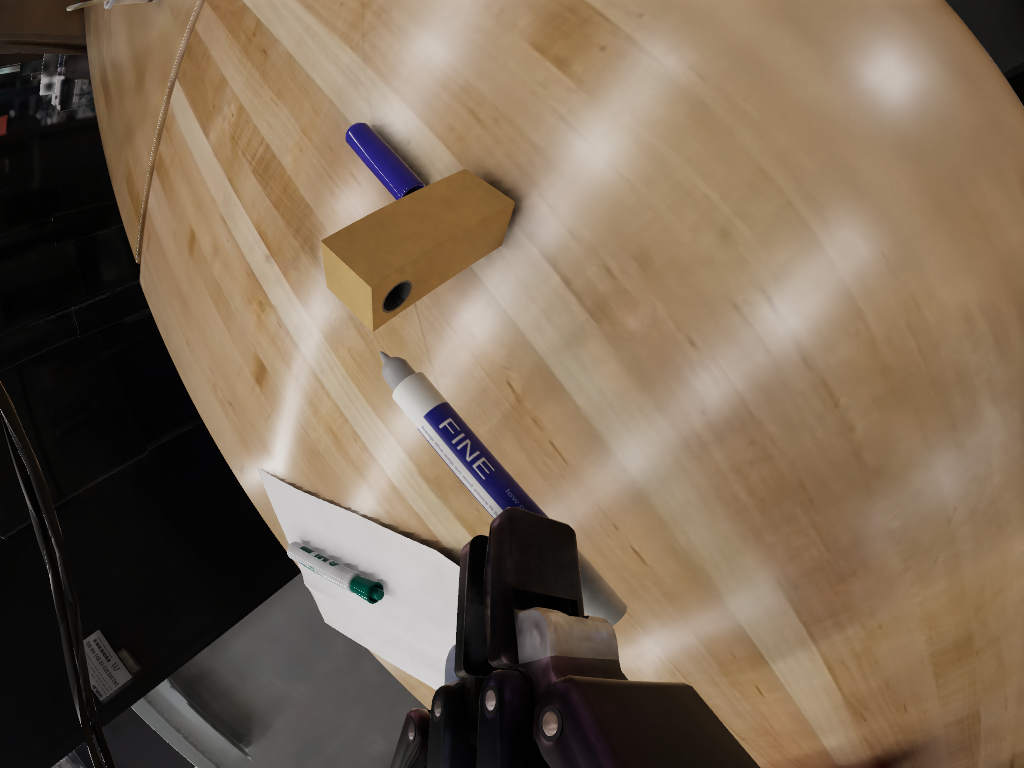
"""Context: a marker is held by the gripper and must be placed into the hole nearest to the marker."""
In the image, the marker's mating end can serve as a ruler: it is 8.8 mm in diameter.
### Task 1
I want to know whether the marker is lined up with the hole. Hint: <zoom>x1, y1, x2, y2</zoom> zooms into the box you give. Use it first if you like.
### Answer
<zoom>280, 260, 470, 450</zoom>
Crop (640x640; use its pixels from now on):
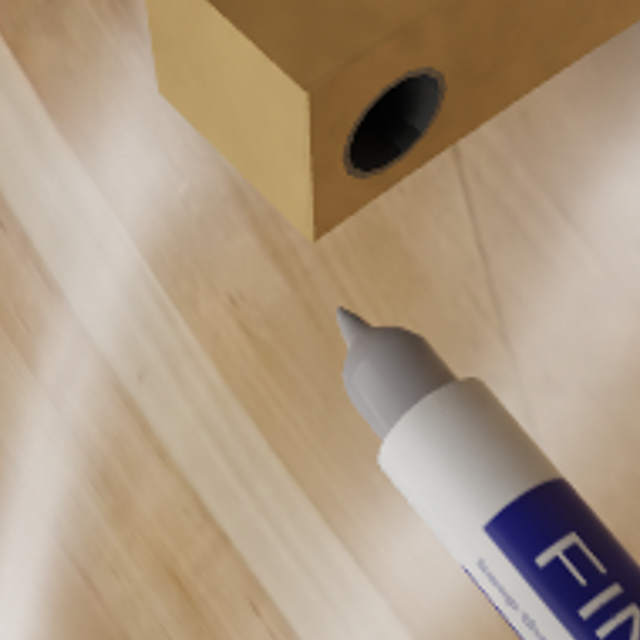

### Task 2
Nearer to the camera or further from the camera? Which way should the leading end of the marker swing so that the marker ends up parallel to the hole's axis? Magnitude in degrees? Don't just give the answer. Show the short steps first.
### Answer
If it were straight, the marker would be seen about 65° from end-on
It's seen about 61° from end-on
Its rear end leans 65 - 61 = 4° nearer to the camera, so its leading end points further from the camera
Final answer: Nearer, 4°

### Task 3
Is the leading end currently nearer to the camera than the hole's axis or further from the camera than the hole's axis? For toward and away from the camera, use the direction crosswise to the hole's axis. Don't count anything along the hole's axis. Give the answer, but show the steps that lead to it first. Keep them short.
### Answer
Leading end at (338, 309), hole at (395, 123)
Gap along the axis ≈ 5.3 mm
Pushed straight in, it lands at (302, 273)
Its miss has a component of 33.8 px further from the camera
Scale that way ≈ 5.02 px/mm
Offset = 33.8 / 5.02 = 6.7 mm
Final answer: Further

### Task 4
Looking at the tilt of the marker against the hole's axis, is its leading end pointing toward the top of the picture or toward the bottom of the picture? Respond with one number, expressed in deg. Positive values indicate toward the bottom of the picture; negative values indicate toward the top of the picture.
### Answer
-6
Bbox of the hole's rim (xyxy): [348, 75, 440, 171]
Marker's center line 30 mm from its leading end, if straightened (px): (569, 531)
